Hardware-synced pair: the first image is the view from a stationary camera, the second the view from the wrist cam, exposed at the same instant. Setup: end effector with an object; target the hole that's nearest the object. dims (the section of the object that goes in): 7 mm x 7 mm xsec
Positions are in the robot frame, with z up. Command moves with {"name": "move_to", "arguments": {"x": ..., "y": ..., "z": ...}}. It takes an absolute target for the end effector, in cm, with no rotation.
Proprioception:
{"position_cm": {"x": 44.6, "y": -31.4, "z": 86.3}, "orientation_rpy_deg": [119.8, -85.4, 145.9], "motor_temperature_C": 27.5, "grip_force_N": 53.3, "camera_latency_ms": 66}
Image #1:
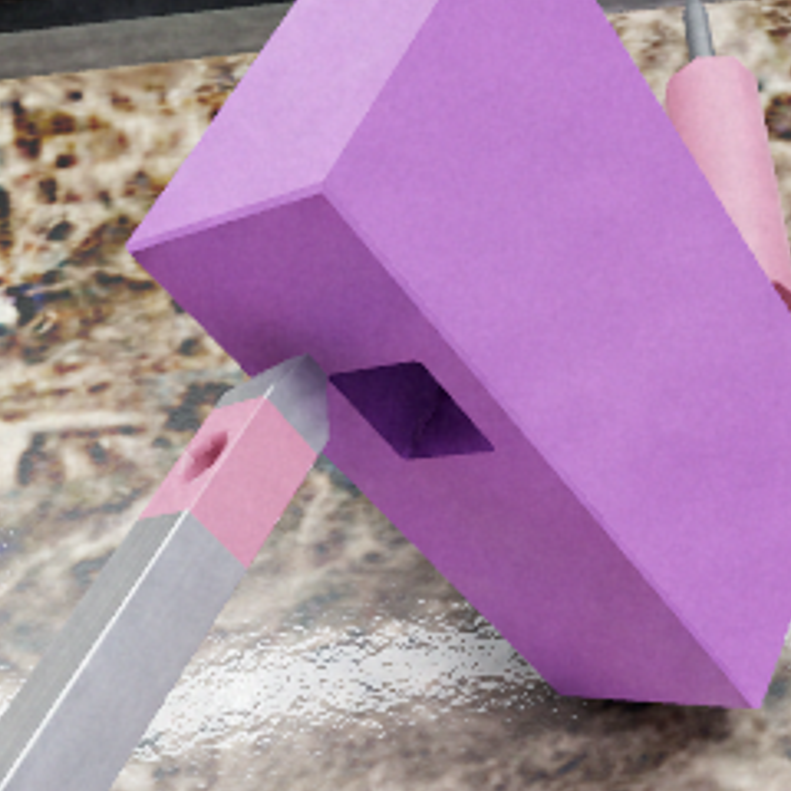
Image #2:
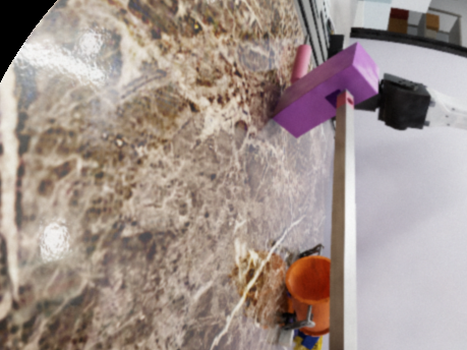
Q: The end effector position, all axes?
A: {"x": 44.6, "y": -31.4, "z": 86.3}
